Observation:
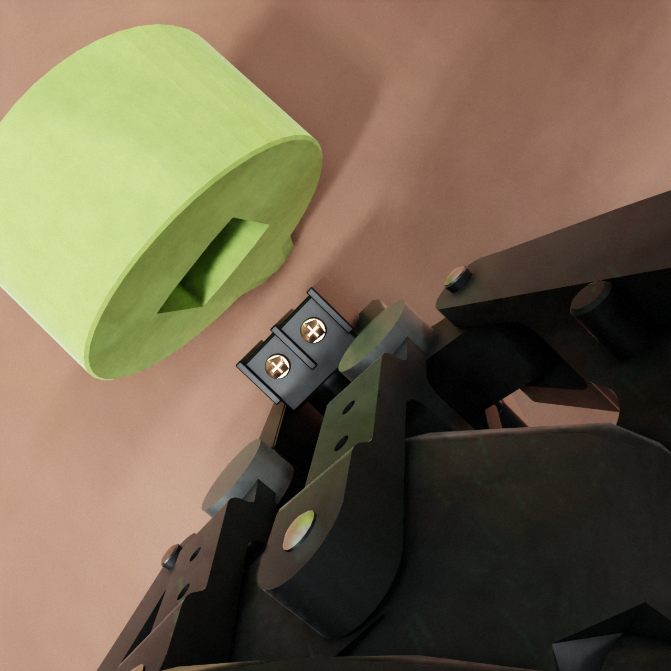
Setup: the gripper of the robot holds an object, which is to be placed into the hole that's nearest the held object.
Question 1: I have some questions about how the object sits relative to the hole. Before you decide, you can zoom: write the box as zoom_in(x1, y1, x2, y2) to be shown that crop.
zoom_in(70, 160, 390, 480)
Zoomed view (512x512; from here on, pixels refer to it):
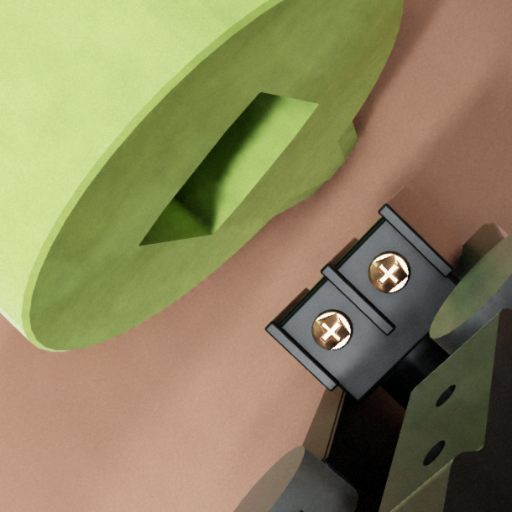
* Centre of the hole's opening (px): [234, 170]
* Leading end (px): [338, 252]
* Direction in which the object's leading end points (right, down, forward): [-0.72, -0.69, -0.08]
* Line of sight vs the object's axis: 89.5°
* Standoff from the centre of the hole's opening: 19.5 mm
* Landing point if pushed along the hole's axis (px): [249, 169]

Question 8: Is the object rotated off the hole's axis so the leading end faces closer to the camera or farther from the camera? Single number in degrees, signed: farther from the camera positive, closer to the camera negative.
-9.1

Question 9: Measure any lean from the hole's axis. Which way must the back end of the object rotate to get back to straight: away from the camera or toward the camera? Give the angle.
Toward the camera, 9.1°

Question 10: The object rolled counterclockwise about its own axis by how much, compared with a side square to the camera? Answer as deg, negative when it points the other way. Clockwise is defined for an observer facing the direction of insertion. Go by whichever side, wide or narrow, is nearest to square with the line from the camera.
15.4

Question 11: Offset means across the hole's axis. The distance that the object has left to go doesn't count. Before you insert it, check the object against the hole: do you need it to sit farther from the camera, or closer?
Closer

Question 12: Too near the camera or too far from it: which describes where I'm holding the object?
Too far from it.
